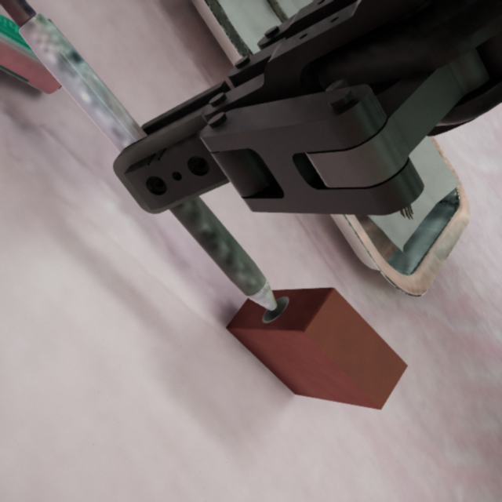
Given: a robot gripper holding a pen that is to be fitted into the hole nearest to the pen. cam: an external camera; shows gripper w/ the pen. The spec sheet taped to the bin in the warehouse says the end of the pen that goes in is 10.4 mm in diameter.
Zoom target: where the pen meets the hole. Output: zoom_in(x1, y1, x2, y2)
zoom_in(190, 210, 330, 350)
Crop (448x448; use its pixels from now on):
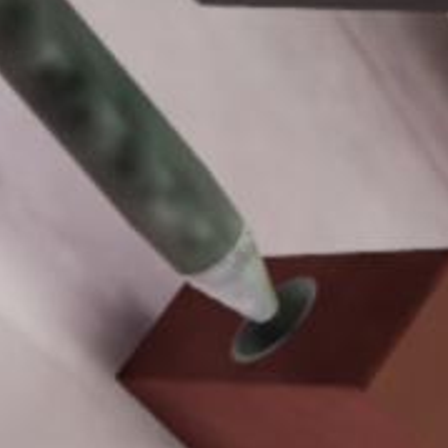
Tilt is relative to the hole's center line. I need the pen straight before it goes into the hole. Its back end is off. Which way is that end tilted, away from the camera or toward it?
Toward the camera.
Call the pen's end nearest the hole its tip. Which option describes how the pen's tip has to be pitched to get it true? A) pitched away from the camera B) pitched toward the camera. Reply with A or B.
B
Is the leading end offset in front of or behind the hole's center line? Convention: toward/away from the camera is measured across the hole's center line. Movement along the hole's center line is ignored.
In front
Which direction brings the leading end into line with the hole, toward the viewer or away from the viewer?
Away
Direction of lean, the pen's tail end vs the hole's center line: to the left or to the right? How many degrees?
Right, 4.0°
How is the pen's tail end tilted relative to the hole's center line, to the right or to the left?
Right
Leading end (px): (268, 314)
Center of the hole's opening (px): (273, 318)
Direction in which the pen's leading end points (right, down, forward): [0.60, 0.72, 0.35]
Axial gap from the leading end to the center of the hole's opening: 3 mm
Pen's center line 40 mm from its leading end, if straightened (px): (19, 63)
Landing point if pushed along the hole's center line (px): (289, 334)
